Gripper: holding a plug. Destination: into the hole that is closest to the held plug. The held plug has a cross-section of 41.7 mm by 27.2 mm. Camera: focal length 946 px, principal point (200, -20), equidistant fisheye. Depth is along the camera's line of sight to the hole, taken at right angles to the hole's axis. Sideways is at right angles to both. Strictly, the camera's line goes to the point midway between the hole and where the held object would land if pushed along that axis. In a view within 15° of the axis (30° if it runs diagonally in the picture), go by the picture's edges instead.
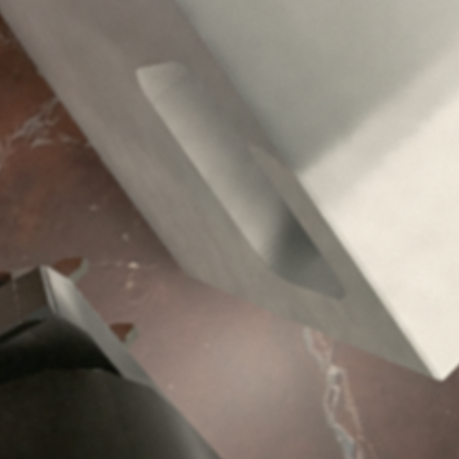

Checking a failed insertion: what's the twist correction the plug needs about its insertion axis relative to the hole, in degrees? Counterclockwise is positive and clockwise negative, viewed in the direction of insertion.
10°
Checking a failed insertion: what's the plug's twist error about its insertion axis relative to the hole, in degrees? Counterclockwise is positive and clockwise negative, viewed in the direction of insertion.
-10°
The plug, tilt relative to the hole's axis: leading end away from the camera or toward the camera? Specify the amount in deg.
away, 23 degrees
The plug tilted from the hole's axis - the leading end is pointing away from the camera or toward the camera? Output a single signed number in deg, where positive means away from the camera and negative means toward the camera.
23
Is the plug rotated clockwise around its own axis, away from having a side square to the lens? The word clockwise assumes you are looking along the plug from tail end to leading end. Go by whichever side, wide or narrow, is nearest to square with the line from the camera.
yes
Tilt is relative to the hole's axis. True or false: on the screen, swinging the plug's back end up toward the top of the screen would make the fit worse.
False
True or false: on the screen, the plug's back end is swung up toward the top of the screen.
False
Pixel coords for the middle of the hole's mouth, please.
(236, 183)
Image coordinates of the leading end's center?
(102, 293)
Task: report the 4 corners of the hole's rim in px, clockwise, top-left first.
(128, 70), (187, 59), (358, 306), (274, 277)
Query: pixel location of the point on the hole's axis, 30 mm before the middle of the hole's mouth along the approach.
(76, 310)
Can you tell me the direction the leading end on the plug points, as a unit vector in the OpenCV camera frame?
[0.49, -0.49, 0.72]
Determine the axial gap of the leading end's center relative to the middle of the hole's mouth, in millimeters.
25.8 mm
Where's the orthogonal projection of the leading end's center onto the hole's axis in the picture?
(99, 292)
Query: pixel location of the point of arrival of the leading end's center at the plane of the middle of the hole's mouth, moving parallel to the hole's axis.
(241, 181)
